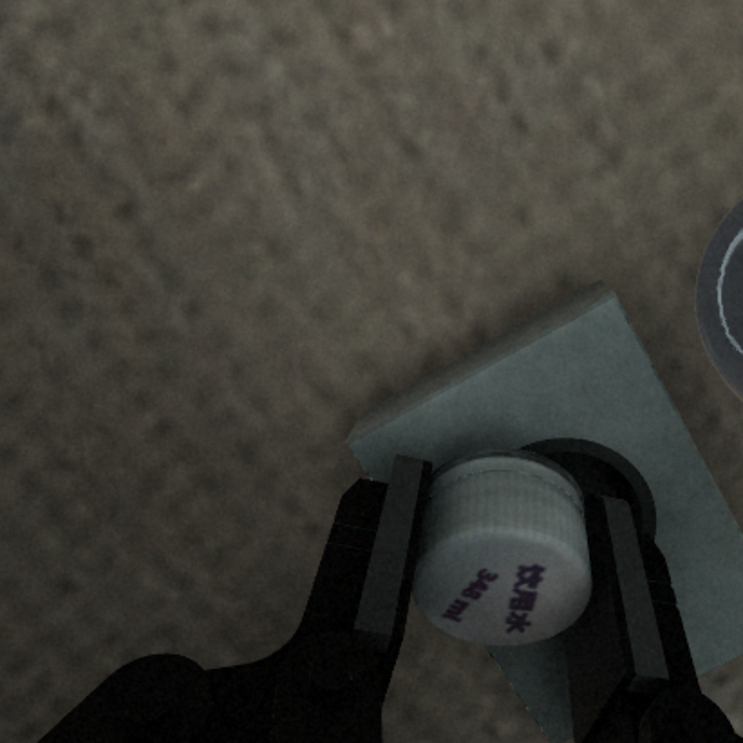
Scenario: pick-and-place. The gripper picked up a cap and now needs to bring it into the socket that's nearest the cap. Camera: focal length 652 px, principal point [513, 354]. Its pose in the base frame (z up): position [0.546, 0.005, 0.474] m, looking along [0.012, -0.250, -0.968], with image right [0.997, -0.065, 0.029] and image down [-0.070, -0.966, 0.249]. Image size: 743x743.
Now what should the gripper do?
Swing the cap's back end 4° right and 18° closer to the camera, pivoting on its leading end. Shift the cap 12 mm right and 10 mm farther from the camera. Then push it straight in.

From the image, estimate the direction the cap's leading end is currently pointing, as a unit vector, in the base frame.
[0.05, 0.32, -0.95]

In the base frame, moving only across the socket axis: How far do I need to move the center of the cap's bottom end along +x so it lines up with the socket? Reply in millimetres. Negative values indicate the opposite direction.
12

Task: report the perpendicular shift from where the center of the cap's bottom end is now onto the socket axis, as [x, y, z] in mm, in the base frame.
[12.0, -9.0, 0.0]

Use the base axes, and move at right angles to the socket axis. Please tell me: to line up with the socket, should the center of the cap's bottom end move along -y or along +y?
-y

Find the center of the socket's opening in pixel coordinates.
[562, 527]

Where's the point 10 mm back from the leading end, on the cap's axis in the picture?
[500, 551]

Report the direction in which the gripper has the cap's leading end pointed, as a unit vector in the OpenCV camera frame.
[0.00, -0.54, 0.84]

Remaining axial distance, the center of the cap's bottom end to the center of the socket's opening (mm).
8 mm

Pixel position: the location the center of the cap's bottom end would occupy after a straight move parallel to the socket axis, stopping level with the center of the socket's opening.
[500, 491]

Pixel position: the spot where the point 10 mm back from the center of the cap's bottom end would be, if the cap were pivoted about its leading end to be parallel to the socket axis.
[502, 537]

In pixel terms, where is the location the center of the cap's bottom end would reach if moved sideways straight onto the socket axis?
[566, 547]
